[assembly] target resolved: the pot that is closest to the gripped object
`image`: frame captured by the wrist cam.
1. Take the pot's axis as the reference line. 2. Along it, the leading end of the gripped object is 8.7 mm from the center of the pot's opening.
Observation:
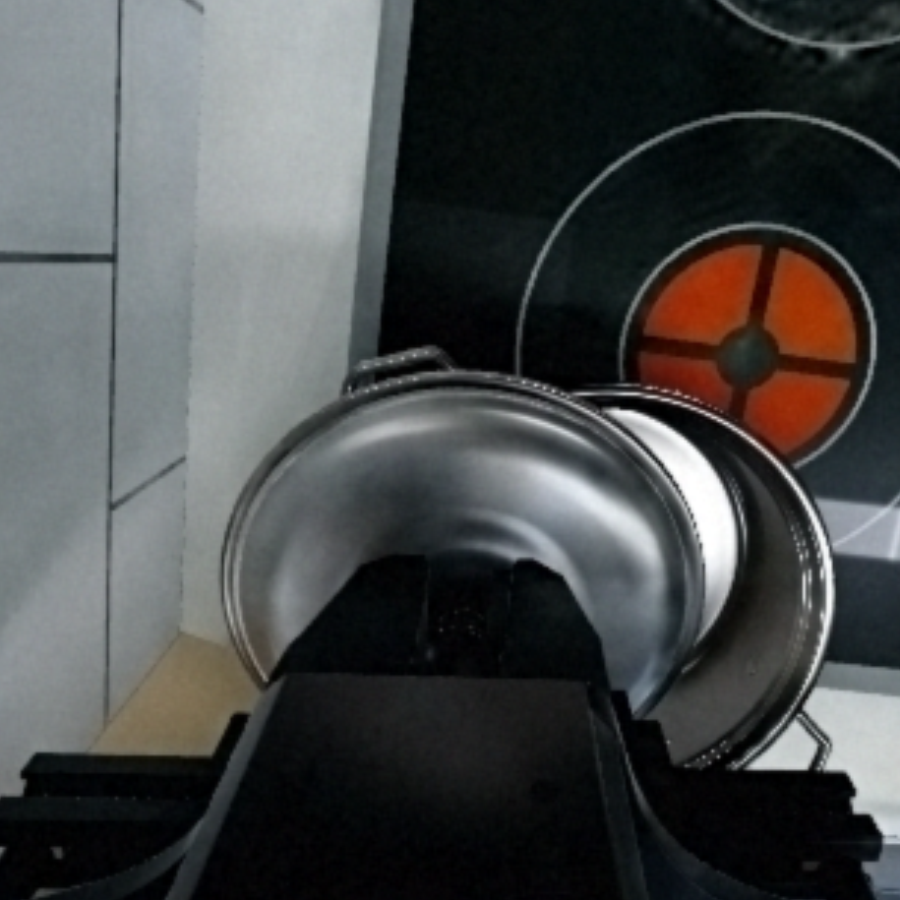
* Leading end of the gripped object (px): [465, 598]
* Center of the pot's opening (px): [598, 620]
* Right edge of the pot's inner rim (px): [823, 596]
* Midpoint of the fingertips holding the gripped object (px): [462, 616]
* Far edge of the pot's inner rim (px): [614, 811]
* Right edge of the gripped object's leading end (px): [704, 577]
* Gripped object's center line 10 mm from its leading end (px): [462, 631]
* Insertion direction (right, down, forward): [-0.04, -0.23, 0.97]
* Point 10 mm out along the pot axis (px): [605, 647]
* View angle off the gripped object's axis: 35°
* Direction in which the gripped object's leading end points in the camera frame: [-0.02, -0.34, 0.94]
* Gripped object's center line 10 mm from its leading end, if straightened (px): [463, 626]
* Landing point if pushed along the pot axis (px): [467, 577]
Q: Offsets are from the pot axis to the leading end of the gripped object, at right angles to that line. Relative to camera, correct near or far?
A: Far
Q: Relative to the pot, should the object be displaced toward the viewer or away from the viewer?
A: Away from the viewer
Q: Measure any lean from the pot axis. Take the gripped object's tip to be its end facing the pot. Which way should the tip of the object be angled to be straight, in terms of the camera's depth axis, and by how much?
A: Away from the camera, 6°
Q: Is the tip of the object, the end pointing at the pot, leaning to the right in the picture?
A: Yes
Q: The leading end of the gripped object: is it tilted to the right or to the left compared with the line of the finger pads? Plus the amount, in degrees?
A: Right, 1°
